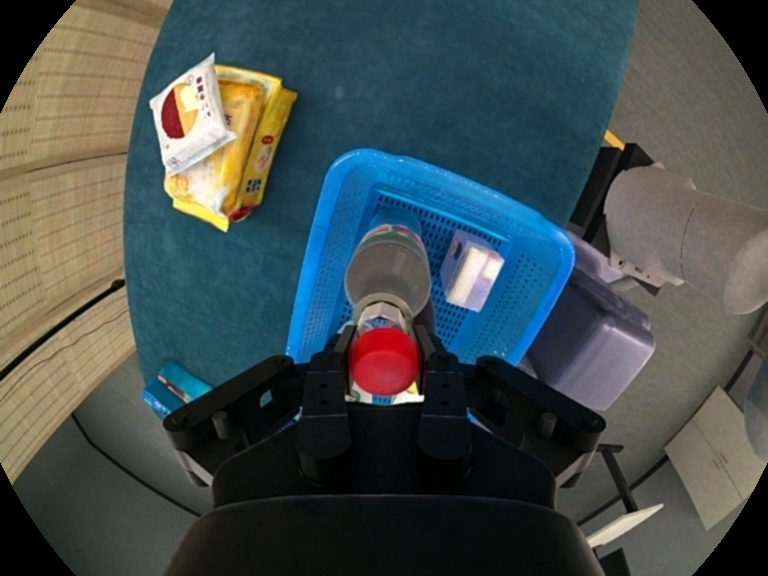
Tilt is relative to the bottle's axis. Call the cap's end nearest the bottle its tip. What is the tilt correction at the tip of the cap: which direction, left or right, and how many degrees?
Right, 4°
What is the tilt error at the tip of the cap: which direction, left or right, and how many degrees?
Left, 4°
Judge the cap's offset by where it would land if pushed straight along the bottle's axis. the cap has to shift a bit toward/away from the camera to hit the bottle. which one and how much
toward, 3.0 mm
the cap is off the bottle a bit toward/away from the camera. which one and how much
away, 3.0 mm
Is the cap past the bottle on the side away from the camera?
Yes
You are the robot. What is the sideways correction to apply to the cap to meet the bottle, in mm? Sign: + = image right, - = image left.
-3.3 mm
